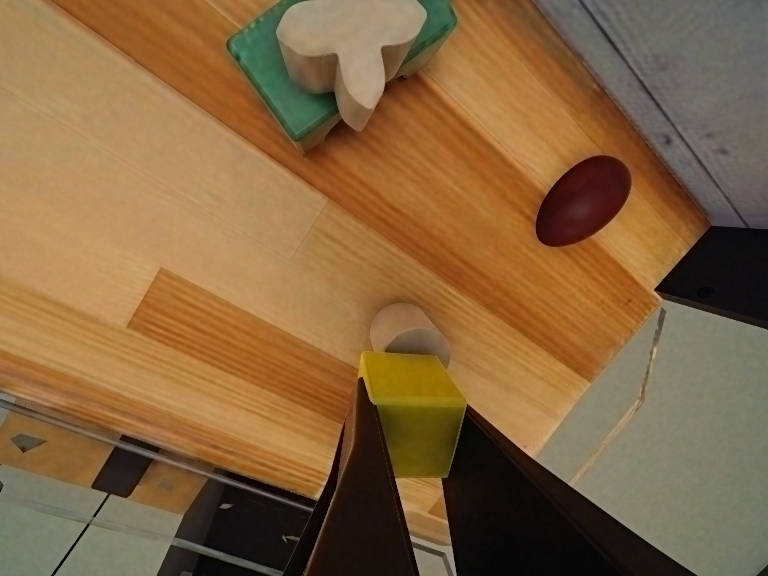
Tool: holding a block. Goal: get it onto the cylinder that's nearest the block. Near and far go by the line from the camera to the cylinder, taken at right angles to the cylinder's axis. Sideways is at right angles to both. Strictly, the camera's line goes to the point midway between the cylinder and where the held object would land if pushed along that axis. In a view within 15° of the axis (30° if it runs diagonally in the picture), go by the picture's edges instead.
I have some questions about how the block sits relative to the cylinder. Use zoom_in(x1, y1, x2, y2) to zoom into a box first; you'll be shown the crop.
zoom_in(250, 260, 450, 460)
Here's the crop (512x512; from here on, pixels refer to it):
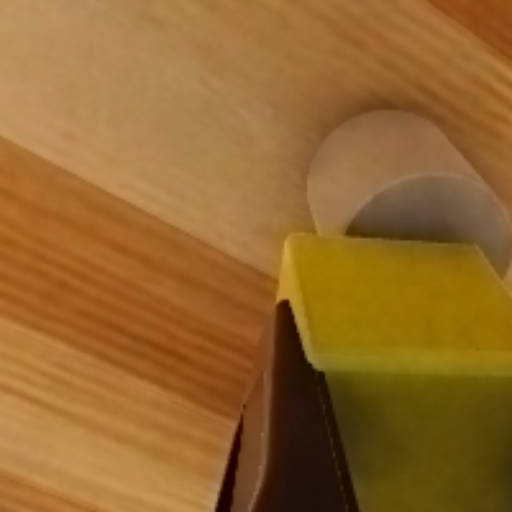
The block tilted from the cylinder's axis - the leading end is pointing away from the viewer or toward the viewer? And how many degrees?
Away, 1°
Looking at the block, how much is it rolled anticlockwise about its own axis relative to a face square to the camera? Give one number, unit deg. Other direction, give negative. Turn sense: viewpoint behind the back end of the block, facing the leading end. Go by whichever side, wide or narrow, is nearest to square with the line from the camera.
-26
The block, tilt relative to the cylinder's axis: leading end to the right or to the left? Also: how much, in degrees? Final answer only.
Right, 1°
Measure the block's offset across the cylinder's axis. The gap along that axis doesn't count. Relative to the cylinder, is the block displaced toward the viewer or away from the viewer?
Away from the viewer
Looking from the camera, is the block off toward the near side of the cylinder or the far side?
Far side
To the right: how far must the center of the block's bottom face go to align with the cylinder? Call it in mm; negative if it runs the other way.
12
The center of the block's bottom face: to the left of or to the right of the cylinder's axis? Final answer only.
Left
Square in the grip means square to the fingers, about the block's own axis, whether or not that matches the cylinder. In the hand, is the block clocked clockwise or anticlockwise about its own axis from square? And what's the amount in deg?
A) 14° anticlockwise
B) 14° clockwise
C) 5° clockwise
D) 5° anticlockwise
D
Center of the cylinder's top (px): (426, 259)
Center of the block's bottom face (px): (368, 323)
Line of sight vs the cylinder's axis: 34°
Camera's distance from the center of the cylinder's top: 12.1 cm
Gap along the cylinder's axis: 2 mm
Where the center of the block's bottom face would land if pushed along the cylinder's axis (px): (365, 315)
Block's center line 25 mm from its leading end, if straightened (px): (412, 445)
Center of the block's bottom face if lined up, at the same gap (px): (430, 267)
